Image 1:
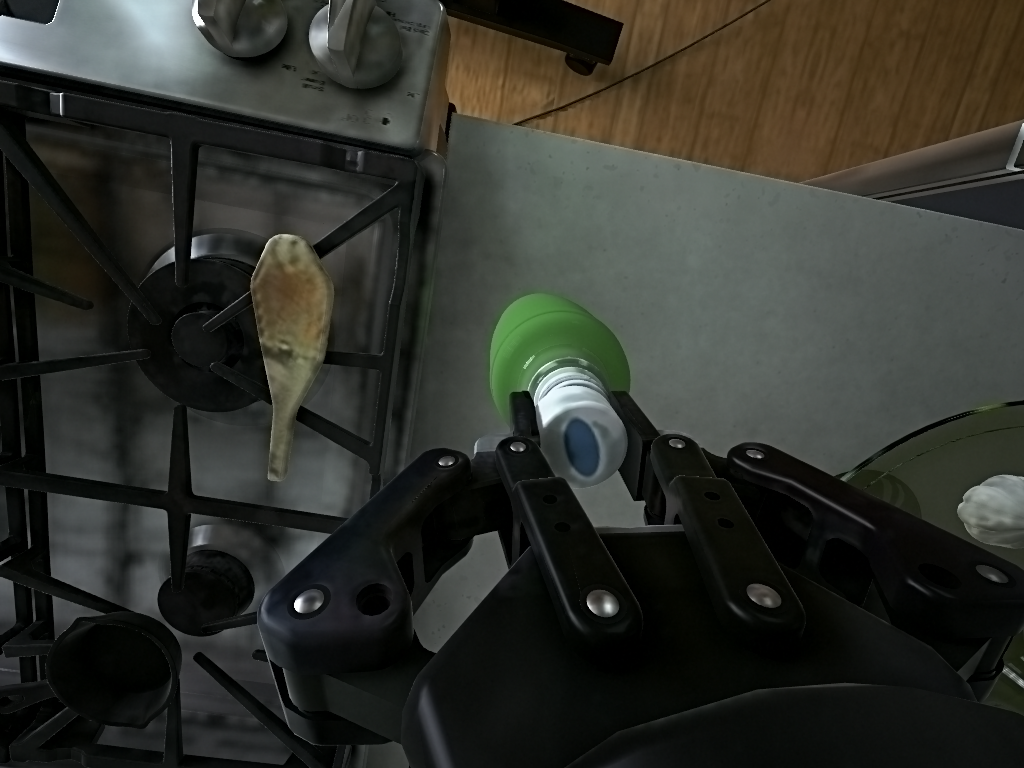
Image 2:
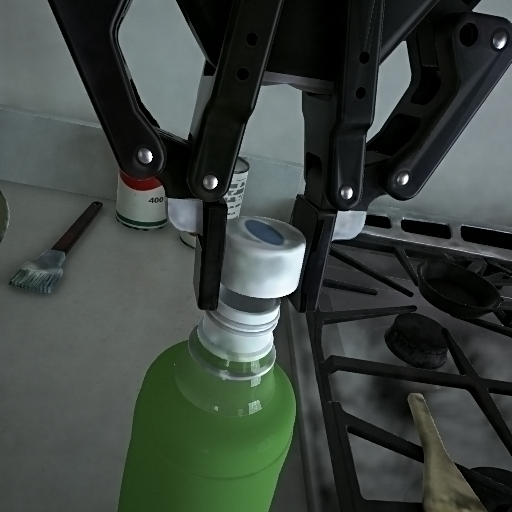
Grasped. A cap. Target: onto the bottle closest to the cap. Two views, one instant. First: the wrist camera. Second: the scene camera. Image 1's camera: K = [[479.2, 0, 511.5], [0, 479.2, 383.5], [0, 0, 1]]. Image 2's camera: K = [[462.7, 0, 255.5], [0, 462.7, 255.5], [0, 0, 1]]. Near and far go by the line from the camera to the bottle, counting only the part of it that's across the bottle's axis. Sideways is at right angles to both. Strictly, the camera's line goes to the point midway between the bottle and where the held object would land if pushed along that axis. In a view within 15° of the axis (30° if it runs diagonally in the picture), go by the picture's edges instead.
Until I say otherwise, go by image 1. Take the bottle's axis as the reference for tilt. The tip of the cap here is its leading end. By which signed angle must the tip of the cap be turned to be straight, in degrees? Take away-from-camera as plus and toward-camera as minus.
+4°
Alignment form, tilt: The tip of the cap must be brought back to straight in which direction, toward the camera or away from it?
The tip must be brought back 4° away from the camera.
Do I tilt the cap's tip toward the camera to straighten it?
No.
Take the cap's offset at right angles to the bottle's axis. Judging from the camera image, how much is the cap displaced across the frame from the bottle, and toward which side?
3.1 mm toward the left
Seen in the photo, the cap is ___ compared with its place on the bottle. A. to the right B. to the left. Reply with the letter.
B
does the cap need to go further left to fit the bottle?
no
